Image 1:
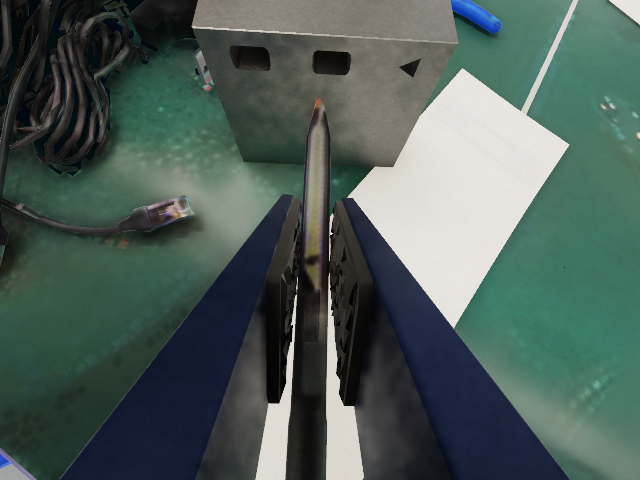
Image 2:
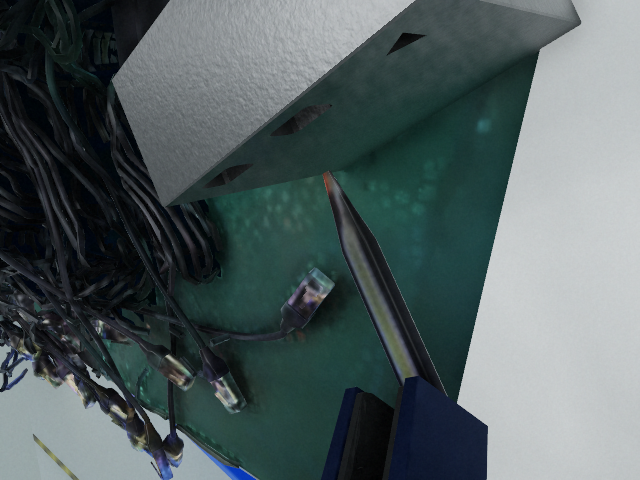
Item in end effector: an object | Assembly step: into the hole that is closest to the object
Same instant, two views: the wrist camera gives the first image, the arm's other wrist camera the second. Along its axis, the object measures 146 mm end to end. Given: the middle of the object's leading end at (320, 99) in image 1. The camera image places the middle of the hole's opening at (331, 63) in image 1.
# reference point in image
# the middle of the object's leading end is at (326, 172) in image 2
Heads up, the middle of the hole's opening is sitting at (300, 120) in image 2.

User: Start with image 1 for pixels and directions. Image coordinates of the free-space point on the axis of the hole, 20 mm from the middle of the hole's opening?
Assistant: (330, 101)

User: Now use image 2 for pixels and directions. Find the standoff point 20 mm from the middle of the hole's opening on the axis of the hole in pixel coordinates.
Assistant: (333, 196)

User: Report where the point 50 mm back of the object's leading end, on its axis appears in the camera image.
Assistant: (407, 354)

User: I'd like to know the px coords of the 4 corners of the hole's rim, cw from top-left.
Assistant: (266, 137), (307, 105), (336, 103), (295, 133)

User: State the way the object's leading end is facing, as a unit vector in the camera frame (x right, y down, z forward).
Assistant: [-0.40, -0.91, 0.04]

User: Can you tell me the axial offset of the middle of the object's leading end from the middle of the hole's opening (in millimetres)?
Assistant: 12.6 mm

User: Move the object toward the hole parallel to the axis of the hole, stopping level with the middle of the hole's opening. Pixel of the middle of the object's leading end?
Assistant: (306, 126)

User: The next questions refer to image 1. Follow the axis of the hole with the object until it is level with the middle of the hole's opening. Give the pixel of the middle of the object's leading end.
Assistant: (320, 76)

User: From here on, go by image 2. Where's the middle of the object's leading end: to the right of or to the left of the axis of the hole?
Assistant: right

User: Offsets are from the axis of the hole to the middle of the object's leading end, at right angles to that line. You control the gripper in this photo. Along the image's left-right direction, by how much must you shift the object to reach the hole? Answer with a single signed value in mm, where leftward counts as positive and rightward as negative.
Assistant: +0.8 mm

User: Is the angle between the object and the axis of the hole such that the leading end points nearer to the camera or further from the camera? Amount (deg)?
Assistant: nearer, 1°

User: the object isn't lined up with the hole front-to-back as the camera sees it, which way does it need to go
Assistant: forward, toward the camera

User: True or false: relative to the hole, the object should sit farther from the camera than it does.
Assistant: False
